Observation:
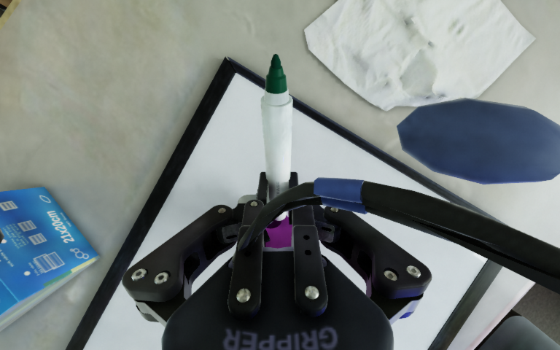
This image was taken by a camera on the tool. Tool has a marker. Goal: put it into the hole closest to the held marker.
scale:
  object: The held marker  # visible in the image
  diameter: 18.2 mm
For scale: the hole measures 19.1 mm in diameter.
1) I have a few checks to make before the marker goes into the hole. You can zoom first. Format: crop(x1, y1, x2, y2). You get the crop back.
crop(220, 150, 320, 250)
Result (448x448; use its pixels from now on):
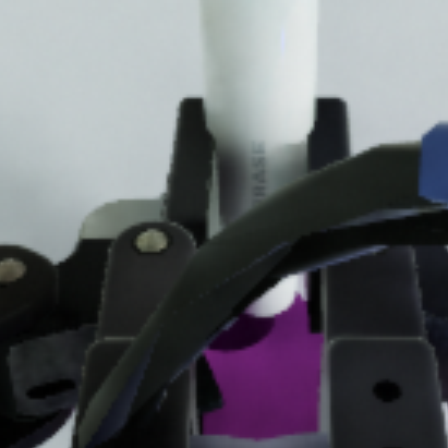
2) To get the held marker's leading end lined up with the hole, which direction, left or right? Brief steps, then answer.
Leading end at (263, 290), hole at (227, 317)
Gap along the axis ≈ 3.2 mm
Pushed straight in, it lands at (263, 302)
Its miss has a component of 36.7 px right
Scale that way ≈ 4.93 px/mm
Offset = 36.7 / 4.93 = 7.4 mm
Answer: Left
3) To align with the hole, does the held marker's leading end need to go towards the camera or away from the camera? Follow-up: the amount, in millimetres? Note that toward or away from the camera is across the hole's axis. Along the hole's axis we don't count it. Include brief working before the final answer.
Leading end at (263, 290), hole at (227, 317)
Gap along the axis ≈ 3.2 mm
Pushed straight in, it lands at (263, 302)
Its miss has a component of 13.8 px away from the camera
Scale that way ≈ 3.33 px/mm
Offset = 13.8 / 3.33 = 4.1 mm
Answer: 4.1 mm towards
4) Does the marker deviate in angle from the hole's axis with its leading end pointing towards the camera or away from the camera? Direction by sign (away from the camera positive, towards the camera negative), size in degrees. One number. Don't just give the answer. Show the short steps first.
If it were straight, the marker would be seen about 50° from end-on
It's seen about 33° from end-on
Its back end leans 50 - 33 = 17° towards the camera, so its leading end points away from the camera
Answer: 17
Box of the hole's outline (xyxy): [179, 286, 274, 351]
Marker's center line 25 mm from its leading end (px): (261, 215)
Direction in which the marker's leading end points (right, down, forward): [0.01, 0.69, 0.72]
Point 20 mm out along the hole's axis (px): (224, 238)
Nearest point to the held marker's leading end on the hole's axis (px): (226, 305)
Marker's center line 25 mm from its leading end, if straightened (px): (262, 189)
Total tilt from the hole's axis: 16 degrees
